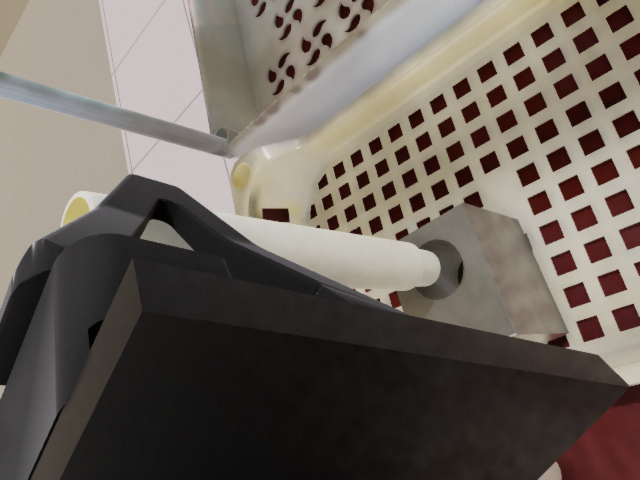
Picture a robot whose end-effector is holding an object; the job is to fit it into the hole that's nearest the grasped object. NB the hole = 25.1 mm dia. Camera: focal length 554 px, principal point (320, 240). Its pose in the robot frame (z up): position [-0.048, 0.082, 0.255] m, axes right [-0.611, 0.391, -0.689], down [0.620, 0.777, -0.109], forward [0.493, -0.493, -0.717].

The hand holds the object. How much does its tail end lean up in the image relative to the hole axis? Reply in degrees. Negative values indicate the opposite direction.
-0.9

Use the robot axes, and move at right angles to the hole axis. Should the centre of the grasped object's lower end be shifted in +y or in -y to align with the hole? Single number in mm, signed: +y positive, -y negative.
1.5

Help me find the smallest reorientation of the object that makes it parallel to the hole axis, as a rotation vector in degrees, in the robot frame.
[0, -1, 0]

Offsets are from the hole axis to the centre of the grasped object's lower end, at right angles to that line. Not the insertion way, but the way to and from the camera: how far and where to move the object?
2.4 mm closer to the camera

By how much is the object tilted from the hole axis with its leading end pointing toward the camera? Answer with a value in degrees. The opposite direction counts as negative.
0.8

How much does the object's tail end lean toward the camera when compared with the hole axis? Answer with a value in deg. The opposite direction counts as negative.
-0.8

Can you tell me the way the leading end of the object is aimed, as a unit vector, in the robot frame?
[-0.02, 0.00, -1.00]
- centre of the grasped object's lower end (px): (425, 268)
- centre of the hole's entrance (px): (436, 269)
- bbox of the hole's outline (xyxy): [410, 239, 463, 300]
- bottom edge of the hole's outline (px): (432, 299)
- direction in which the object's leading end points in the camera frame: [0.70, 0.09, 0.71]
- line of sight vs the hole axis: 32.1°
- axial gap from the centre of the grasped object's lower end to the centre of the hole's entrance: 4.5 mm
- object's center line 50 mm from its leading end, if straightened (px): (345, 258)
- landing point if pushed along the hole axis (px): (431, 269)
